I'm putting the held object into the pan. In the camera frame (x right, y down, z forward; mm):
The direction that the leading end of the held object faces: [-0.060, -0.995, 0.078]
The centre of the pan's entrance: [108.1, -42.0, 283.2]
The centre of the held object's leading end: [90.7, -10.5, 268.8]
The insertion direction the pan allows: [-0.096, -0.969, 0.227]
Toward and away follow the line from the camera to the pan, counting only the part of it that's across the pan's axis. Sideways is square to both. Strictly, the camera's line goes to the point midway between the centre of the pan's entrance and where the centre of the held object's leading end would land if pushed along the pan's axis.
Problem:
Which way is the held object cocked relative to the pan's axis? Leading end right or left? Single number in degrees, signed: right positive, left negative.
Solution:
5

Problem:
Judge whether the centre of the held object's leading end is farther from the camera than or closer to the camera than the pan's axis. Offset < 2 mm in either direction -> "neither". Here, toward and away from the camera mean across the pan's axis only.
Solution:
closer

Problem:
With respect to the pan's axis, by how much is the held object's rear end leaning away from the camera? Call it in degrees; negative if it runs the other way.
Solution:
7

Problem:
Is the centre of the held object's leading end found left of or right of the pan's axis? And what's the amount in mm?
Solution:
16.4 mm left
